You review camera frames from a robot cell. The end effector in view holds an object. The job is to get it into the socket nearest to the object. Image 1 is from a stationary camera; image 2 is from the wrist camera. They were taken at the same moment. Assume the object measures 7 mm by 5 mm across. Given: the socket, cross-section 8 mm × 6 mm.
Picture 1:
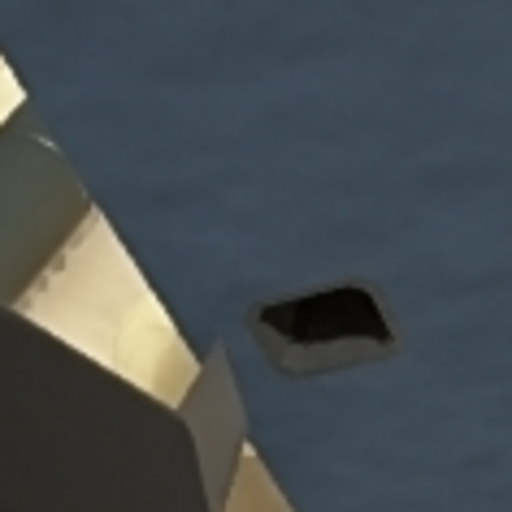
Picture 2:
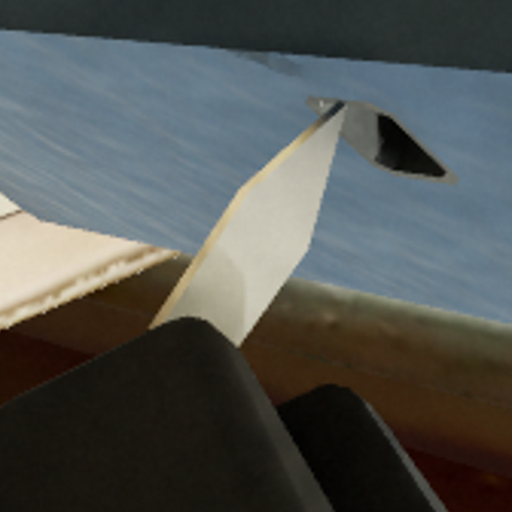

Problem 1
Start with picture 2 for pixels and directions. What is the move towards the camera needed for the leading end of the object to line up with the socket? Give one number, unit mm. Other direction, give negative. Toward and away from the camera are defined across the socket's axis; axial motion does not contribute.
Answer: -6
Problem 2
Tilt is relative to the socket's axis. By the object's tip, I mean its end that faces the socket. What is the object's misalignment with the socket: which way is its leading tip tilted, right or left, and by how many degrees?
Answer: Right, 6 degrees
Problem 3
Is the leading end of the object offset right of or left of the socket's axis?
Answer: Left
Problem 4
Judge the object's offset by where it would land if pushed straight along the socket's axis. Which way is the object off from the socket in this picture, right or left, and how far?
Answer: Left, 3 mm
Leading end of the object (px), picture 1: [224, 337]
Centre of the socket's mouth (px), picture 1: [324, 330]
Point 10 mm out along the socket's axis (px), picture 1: [301, 438]
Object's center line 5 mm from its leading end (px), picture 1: [209, 395]
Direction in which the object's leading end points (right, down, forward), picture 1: [0.23, -0.76, 0.60]
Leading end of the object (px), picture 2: [343, 103]
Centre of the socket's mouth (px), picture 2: [382, 140]
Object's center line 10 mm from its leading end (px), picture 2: [251, 244]
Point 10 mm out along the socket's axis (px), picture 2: [312, 284]
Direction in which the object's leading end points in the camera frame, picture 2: [0.55, -0.80, 0.25]
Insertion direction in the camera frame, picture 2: [0.45, -0.84, 0.29]
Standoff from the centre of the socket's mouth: 1 mm
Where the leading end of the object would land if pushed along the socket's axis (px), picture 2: [350, 89]
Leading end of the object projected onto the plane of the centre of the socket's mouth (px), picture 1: [227, 328]
